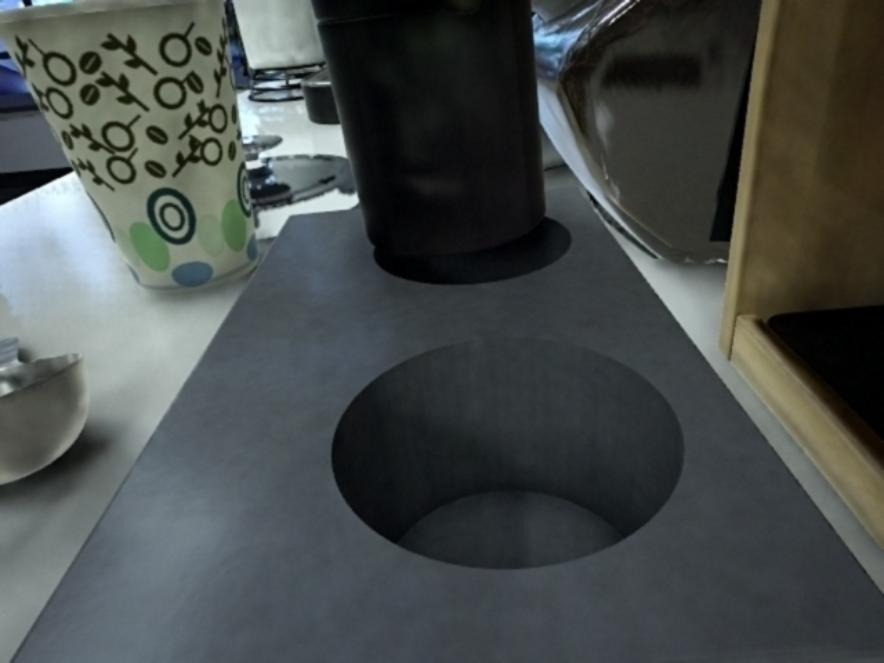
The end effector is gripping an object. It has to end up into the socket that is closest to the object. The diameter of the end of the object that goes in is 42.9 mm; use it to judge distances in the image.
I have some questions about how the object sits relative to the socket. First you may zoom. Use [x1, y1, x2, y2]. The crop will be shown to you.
[270, 0, 750, 480]
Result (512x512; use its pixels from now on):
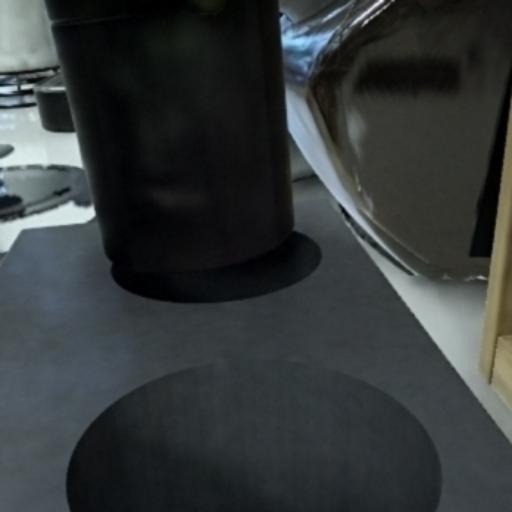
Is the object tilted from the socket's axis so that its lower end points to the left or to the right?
Right
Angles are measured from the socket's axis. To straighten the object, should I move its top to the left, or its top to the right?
Top to the right
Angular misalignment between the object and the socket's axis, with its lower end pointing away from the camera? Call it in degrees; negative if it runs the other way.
1
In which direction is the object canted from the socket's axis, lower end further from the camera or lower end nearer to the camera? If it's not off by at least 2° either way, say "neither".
neither
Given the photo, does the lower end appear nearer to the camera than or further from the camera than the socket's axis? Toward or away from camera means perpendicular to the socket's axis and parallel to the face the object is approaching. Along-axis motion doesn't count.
Further
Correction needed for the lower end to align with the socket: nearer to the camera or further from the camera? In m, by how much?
0.0052 m nearer
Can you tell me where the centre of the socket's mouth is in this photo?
(214, 257)
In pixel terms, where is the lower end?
(198, 234)
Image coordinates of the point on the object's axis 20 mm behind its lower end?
(184, 144)
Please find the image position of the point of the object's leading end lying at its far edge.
(196, 204)
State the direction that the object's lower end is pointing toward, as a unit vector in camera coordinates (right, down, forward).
[0.16, 0.85, 0.51]
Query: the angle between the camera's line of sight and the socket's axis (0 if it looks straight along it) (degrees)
69
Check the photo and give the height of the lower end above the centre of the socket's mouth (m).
0.0039
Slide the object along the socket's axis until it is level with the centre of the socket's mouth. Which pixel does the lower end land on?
(199, 250)
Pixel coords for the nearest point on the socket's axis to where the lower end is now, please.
(213, 240)
